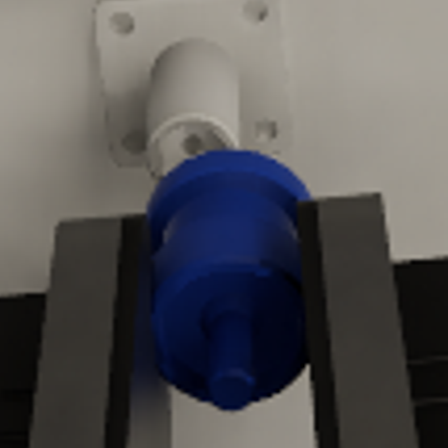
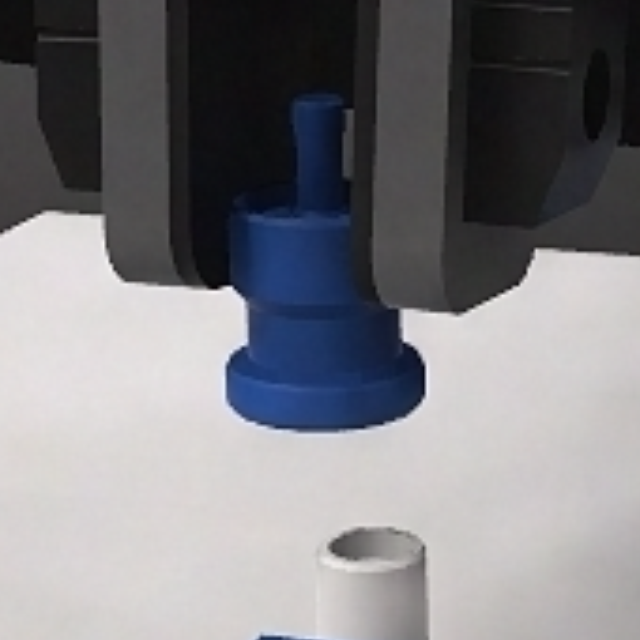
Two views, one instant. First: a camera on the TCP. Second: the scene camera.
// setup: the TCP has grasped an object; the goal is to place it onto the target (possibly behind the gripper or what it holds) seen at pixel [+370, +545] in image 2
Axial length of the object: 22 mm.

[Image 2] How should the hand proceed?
Shift the object 2.9 mm right and 1.3 mm towards the camera. Then slide it straight on.
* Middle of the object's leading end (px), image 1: (230, 223)
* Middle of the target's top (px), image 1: (193, 158)
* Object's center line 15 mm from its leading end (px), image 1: (231, 331)
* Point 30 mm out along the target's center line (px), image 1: (190, 365)
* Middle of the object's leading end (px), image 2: (326, 402)
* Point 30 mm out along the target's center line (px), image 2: (358, 148)
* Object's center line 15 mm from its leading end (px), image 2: (321, 201)
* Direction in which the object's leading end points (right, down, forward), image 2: [0.00, 0.94, 0.35]
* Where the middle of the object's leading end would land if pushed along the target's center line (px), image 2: (331, 540)
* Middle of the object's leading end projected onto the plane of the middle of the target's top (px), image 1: (229, 156)
